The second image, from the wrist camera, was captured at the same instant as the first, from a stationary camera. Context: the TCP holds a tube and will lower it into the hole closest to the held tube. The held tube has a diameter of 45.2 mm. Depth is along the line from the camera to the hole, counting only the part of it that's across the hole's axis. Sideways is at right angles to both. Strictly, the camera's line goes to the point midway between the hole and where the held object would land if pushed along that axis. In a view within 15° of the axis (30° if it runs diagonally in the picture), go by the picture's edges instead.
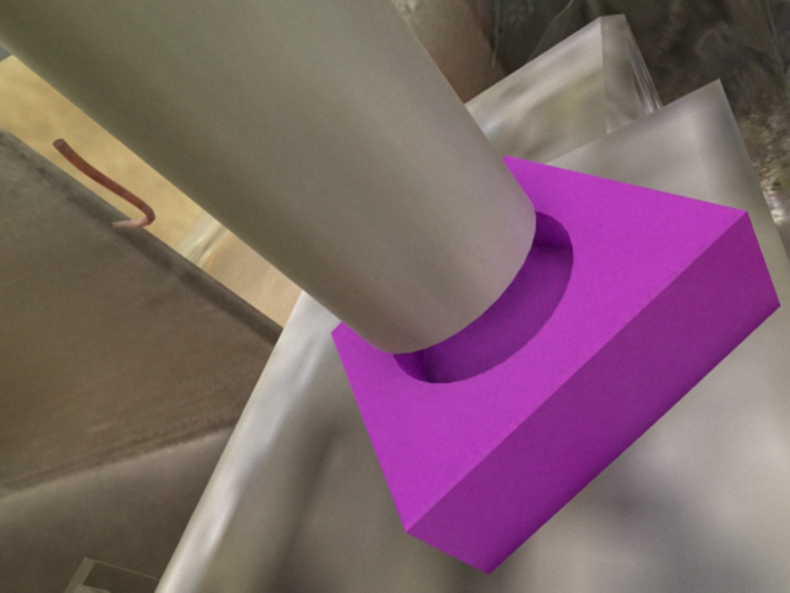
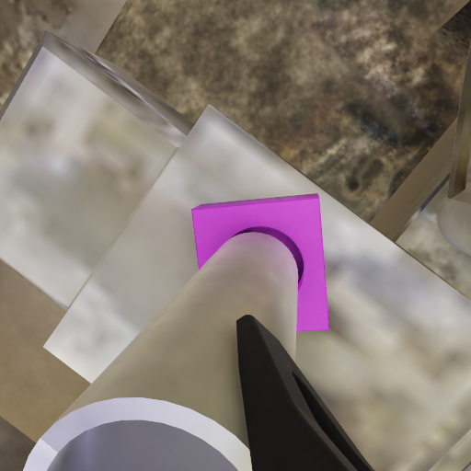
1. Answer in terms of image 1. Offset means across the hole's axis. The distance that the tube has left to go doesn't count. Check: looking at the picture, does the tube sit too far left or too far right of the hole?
Too far left
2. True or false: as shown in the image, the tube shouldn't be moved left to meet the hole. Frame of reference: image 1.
True
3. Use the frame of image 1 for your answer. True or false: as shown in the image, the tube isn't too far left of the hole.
False
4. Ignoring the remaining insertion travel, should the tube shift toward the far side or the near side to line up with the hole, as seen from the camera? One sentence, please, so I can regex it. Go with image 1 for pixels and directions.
It should shift toward the near side.
